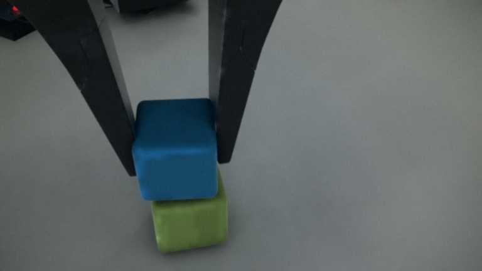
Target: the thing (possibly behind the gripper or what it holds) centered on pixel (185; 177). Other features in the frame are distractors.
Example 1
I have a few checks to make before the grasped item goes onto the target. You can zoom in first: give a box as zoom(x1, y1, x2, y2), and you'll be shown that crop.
zoom(120, 90, 260, 230)
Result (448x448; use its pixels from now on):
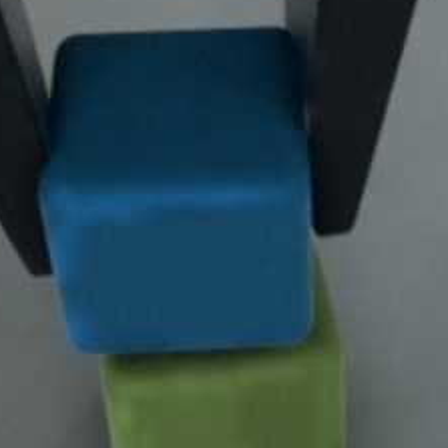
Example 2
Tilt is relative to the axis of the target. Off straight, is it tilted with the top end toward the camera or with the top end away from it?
Top toward
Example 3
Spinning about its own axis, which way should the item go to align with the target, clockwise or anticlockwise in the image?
It should go anticlockwise.
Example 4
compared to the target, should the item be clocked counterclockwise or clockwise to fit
counterclockwise
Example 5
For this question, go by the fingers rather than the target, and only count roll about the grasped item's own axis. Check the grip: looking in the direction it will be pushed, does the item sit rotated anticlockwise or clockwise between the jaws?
It sits rotated clockwise between the jaws.
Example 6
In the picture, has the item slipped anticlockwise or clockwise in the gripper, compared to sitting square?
clockwise
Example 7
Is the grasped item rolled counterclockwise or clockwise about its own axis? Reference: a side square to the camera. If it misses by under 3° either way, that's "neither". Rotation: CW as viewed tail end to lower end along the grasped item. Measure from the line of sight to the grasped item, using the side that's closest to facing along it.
Clockwise
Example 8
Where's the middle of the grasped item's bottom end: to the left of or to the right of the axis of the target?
Left
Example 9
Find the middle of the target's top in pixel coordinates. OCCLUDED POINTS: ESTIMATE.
(209, 279)
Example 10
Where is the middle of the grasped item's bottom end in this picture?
(192, 270)
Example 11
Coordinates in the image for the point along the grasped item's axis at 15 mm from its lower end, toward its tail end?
(183, 178)
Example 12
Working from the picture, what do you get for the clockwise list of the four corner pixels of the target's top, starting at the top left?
(89, 223), (300, 194), (340, 340), (106, 377)
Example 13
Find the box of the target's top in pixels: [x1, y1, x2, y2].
[89, 194, 340, 377]
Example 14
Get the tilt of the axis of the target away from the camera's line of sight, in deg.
45.8°
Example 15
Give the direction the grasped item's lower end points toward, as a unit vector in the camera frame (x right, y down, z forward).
[-0.02, 0.71, 0.70]
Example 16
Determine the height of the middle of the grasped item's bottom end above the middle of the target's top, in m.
0.001 m
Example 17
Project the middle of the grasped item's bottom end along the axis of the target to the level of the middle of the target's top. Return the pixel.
(193, 277)
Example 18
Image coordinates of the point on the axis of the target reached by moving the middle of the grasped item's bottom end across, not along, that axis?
(209, 272)
